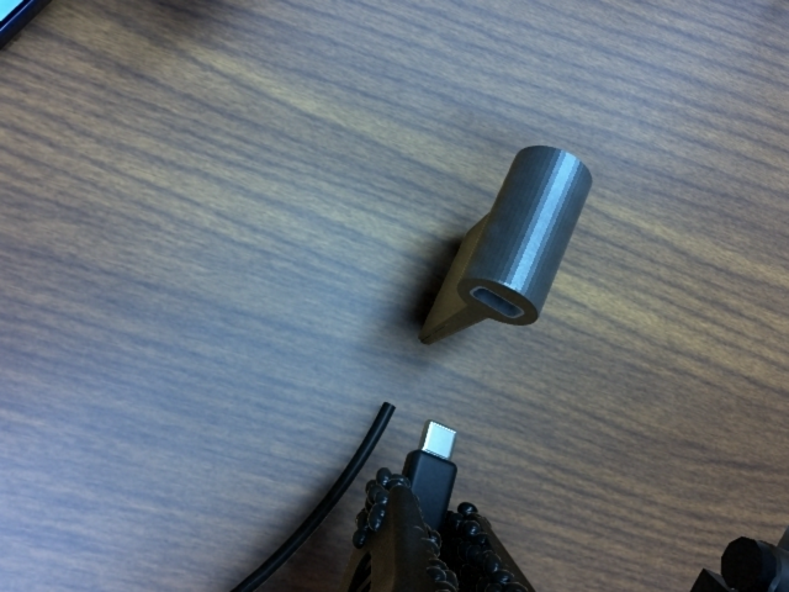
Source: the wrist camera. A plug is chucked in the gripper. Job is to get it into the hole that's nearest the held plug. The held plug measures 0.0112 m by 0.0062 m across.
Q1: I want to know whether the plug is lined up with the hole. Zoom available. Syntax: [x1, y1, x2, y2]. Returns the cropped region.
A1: [300, 230, 630, 560]
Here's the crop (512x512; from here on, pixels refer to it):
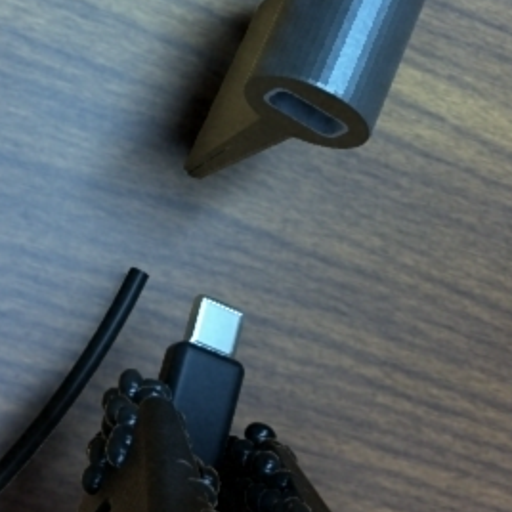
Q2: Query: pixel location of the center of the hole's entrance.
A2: (305, 113)
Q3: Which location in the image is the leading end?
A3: (221, 302)
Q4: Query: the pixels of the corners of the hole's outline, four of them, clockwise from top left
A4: (264, 100), (283, 88), (347, 126), (327, 137)
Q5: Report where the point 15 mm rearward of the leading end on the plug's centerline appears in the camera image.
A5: (194, 402)
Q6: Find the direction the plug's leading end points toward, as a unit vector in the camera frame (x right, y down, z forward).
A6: [0.28, -0.86, 0.42]
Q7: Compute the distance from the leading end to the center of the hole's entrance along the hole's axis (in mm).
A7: 33.7 mm
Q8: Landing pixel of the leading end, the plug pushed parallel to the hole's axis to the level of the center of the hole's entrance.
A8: (305, 108)
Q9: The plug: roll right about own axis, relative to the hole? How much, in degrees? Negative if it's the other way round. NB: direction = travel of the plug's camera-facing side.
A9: 2
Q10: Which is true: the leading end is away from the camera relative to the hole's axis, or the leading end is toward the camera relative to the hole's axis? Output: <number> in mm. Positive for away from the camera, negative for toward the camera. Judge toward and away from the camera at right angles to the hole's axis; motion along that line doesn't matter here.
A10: -1.8
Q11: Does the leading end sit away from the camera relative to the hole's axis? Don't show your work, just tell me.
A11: No
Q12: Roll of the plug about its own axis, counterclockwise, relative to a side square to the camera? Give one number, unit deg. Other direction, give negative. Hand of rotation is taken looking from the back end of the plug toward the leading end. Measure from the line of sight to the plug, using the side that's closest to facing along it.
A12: -22
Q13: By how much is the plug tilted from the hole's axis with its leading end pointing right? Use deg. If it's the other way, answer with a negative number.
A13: -8
